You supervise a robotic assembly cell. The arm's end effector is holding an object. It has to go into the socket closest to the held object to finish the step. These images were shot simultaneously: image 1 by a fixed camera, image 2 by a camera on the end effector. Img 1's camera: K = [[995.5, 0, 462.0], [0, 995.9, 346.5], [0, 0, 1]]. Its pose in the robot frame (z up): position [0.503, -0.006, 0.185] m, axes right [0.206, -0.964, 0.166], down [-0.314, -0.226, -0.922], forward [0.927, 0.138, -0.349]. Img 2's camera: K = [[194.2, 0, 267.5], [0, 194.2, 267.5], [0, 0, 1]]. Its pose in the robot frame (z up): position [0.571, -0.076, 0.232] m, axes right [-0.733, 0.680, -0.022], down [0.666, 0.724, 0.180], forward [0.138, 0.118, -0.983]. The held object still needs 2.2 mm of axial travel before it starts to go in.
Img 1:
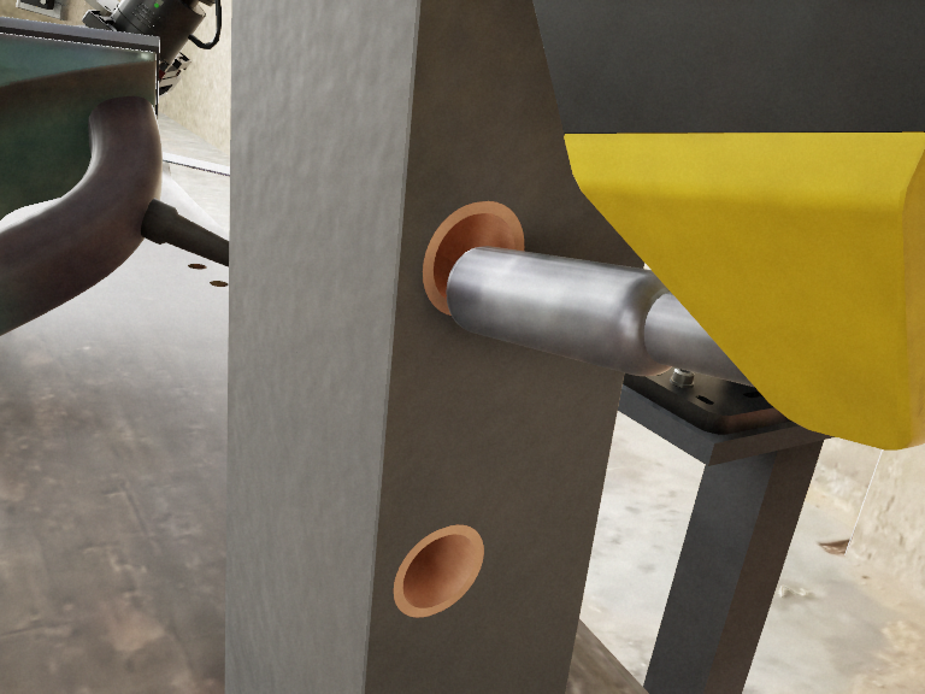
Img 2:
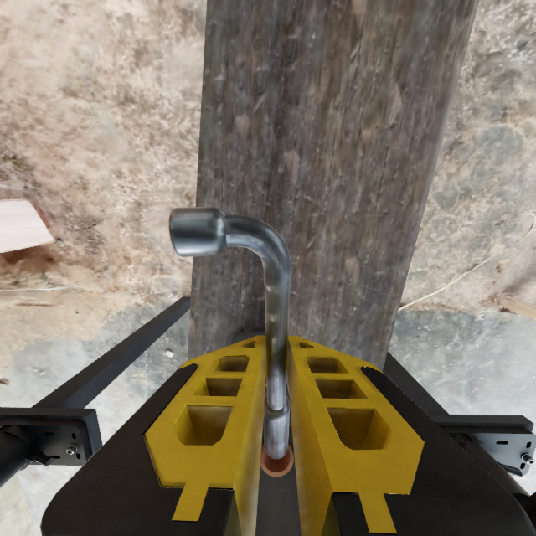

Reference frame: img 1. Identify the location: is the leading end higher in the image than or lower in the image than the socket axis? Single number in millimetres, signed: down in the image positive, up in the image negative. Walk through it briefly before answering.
Leading end at (478, 289), socket at (475, 260)
Gap along the axis ≈ 2.2 mm
Pushed straight in, it lands at (470, 284)
Its miss has a component of 23.6 px down in the image
Scale that way ≈ 6.32 px/mm
Offset = 23.6 / 6.32 = 3.7 mm
Answer: 3.7

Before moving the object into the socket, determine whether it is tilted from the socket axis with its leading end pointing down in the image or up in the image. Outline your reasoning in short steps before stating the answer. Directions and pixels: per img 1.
Leading end at (478, 289)
30 mm back along its center line: (617, 316)
If it were straight, that would be at (607, 363)
The difference has a component of 45.7 px up in the image
At about 7.42 px/mm, that's 45.7 / 7.42 = 6.2 mm
Its back end leans asin(6.2 / 30) = 12° that way, so its leading end points down in the image
Answer: Down

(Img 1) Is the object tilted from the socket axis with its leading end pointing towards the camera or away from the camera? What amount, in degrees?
Away, 5°

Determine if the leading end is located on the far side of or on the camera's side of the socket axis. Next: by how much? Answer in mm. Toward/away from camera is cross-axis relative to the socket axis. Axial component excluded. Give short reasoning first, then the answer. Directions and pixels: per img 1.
Img 1: leading end at (478, 289), socket at (475, 260)
Img 2: leading end at (276, 444), socket at (276, 455)
Let g be the gap along the axis, d the offset away from img 1's camera, and s the offset downward in img 1
s ≈ 3.7 mm
In img 1 it looks 2.6 mm out along the axis: 0.66 g + 0.75 d - 0.01 s = 2.6
In img 2 it looks 0.0 mm across the axis (right is positive): -0.92 d + 0.4 s = 0.0
Solving: g = 2.2 mm, d = 1.6 mm
Answer: Far side, 1.6 mm
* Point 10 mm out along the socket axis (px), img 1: (513, 280)
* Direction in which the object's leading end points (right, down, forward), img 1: [-0.61, -0.17, 0.77]
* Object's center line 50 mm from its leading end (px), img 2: (274, 386)
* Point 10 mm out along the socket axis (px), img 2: (276, 441)
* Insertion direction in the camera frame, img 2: [0.01, 0.98, 0.18]
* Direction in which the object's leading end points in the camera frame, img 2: [0.03, 0.92, 0.39]
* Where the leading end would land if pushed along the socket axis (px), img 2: (276, 448)
